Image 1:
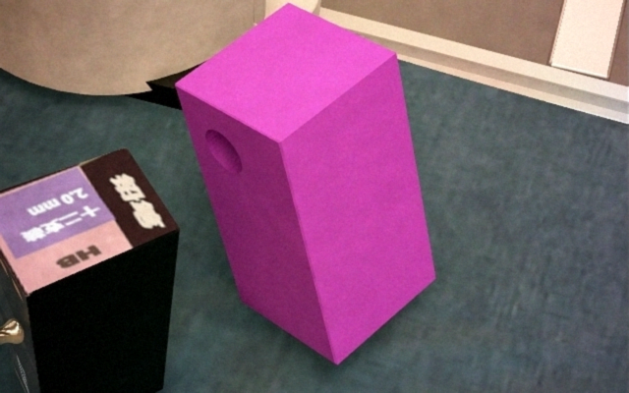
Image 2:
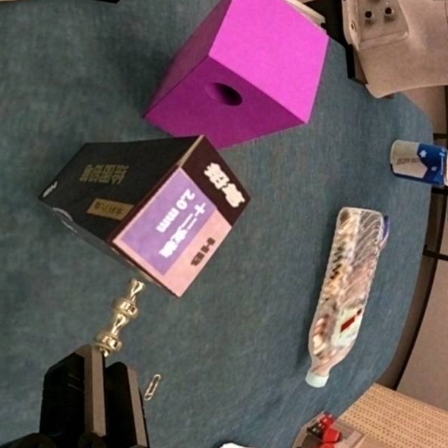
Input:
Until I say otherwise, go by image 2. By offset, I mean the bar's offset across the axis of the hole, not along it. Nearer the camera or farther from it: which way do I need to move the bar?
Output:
Nearer the camera.
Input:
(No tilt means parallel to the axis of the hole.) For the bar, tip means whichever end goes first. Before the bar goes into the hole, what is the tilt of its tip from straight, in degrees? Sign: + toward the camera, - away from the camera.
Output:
-22°
